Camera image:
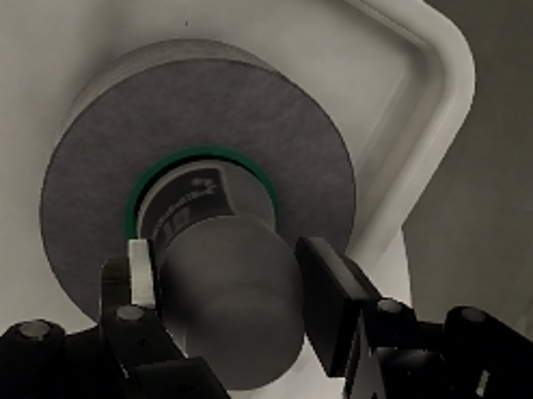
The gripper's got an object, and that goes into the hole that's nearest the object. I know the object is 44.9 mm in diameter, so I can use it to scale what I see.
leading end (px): (206, 225)
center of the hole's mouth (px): (202, 221)
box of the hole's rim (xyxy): [132, 154, 271, 282]
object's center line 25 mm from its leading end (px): (218, 260)
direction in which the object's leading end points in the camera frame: [0.00, -0.34, 0.94]
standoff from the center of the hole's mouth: 2.9 mm
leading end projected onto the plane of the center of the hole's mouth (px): (205, 222)
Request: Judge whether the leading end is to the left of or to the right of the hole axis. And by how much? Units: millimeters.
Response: right, 0.6 mm
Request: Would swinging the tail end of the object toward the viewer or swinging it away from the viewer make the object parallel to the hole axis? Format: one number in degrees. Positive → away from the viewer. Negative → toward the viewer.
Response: 1
